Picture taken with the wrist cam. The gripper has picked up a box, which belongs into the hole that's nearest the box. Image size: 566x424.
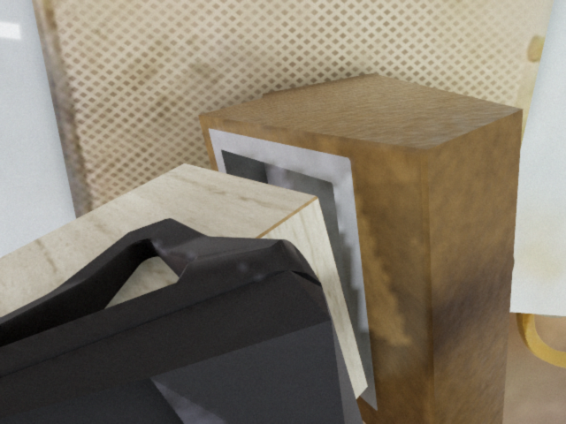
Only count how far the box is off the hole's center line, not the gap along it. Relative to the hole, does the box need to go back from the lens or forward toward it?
Back from the lens, 11.8 mm.
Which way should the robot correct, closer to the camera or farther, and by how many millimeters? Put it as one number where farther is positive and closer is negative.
+11.8 mm
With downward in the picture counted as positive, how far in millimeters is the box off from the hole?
+2.7 mm
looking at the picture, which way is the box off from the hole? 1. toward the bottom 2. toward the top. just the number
1
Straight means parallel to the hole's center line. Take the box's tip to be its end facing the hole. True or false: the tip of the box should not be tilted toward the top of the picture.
True
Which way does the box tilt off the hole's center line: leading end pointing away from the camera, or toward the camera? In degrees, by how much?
away, 1.7 deg
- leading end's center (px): (270, 266)
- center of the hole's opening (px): (282, 253)
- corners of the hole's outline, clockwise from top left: (220, 149), (332, 182), (358, 379), (255, 292)
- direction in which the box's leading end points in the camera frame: [0.72, -0.49, 0.48]
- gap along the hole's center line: 12.9 mm
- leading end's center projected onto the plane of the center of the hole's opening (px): (295, 253)
